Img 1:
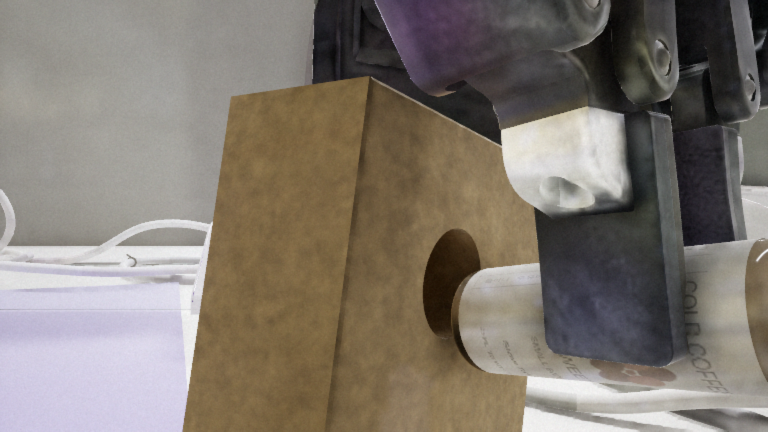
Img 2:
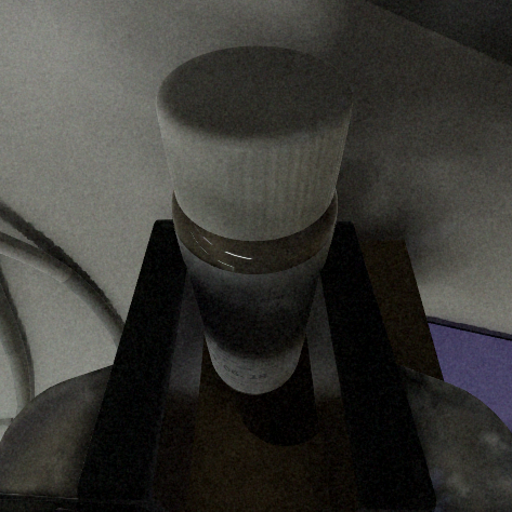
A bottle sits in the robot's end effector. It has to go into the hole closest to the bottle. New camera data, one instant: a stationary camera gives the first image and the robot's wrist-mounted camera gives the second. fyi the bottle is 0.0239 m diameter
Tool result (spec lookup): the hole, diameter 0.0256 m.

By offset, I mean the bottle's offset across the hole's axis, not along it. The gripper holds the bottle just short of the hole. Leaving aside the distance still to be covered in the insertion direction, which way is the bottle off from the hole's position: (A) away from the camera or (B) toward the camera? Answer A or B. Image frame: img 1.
A

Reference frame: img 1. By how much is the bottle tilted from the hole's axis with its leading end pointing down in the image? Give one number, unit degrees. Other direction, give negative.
+9

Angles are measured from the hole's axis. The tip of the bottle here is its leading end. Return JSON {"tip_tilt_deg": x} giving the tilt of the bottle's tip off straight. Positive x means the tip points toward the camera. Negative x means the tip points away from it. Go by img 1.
{"tip_tilt_deg": -16}

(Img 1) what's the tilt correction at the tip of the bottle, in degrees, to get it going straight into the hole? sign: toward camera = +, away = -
+16°

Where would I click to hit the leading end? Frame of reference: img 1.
(482, 319)

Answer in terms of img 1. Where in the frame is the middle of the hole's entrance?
(454, 283)

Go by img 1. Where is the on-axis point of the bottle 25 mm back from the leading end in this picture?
(576, 318)

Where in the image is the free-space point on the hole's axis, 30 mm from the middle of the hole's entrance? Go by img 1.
(585, 303)

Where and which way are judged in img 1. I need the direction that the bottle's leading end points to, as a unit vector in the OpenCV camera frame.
[-0.61, 0.16, 0.78]

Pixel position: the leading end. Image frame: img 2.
(254, 348)

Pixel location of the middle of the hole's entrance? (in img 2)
(284, 387)

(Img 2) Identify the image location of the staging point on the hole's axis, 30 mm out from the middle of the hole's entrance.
(258, 314)

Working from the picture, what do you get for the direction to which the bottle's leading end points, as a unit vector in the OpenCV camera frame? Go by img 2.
[0.03, 0.68, 0.73]

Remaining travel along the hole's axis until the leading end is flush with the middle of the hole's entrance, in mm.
4.0 mm

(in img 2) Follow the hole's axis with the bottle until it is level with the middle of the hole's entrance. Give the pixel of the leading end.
(257, 356)

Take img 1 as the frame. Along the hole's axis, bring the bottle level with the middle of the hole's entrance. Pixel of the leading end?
(467, 317)

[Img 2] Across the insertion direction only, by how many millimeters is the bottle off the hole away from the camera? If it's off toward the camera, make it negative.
+10.8 mm

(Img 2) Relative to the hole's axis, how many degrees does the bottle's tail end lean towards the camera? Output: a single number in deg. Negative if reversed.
+16
